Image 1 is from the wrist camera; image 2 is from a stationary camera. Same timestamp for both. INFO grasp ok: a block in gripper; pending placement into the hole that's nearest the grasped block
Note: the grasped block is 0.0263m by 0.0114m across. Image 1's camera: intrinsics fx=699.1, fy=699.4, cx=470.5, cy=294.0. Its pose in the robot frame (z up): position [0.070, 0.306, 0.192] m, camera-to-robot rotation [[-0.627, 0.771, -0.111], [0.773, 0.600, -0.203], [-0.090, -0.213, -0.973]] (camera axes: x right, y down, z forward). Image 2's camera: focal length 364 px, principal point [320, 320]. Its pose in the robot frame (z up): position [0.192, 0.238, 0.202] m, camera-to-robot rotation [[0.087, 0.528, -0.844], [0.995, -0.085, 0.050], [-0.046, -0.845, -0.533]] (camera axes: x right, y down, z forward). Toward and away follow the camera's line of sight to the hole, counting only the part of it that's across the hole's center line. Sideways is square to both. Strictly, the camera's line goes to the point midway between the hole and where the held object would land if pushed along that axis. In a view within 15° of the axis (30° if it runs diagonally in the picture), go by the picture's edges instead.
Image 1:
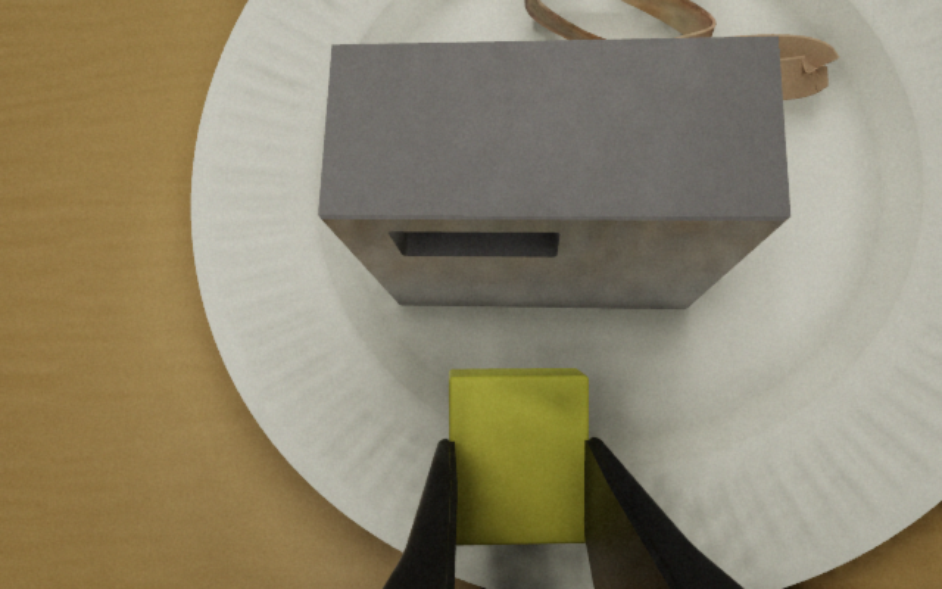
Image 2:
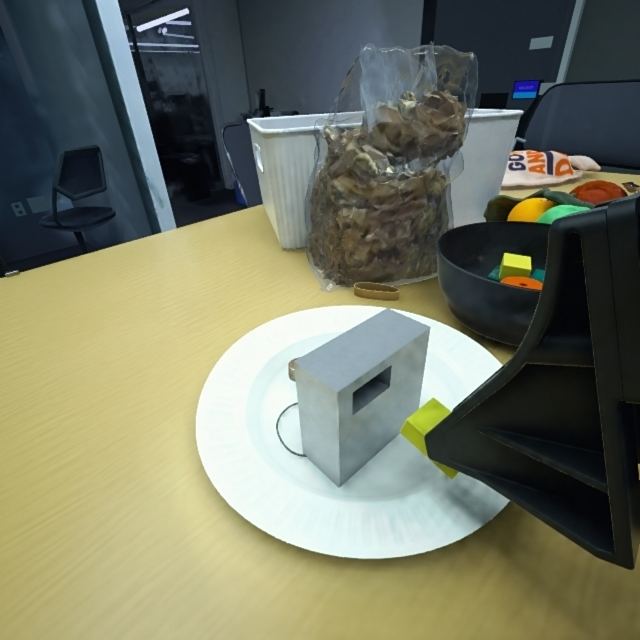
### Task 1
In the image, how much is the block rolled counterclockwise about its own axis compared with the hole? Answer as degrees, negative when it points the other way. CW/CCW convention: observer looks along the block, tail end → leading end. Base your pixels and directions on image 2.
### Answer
-7

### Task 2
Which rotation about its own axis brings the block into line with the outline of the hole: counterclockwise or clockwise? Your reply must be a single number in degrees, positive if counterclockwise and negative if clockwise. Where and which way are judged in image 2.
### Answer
7

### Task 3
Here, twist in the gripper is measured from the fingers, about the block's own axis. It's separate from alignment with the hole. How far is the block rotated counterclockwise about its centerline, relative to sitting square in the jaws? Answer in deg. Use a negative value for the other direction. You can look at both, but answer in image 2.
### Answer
0

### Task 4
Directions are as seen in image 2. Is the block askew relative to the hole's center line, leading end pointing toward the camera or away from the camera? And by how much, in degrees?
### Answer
toward, 11°

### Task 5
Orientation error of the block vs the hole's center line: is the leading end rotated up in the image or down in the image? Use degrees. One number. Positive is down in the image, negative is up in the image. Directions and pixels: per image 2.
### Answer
-9

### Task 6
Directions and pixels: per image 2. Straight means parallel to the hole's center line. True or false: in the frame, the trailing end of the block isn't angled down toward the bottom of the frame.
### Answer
False

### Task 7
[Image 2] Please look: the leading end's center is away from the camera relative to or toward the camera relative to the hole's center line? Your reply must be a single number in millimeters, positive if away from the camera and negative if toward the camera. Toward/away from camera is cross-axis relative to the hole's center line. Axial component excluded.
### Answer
10.3

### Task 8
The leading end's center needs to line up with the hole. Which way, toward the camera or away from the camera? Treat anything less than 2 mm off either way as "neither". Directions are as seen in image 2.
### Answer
toward
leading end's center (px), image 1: [516, 371]
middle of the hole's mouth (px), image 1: [476, 245]
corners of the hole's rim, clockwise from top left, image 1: [386, 231], [560, 232], [556, 257], [402, 256]
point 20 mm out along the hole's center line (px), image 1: [473, 348]
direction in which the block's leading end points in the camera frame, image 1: [0.00, -1.00, -0.03]
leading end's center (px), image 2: [416, 413]
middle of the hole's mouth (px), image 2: [372, 389]
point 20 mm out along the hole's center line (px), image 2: [402, 409]
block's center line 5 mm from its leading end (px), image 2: [424, 420]
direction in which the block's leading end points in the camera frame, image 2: [-0.67, -0.56, 0.49]
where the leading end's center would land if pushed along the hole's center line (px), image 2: [381, 391]
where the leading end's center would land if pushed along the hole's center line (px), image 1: [518, 254]

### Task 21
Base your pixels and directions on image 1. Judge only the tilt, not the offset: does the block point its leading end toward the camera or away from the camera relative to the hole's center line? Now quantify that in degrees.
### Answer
toward, 14°

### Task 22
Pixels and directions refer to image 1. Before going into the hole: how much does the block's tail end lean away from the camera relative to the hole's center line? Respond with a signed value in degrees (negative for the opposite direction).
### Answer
14
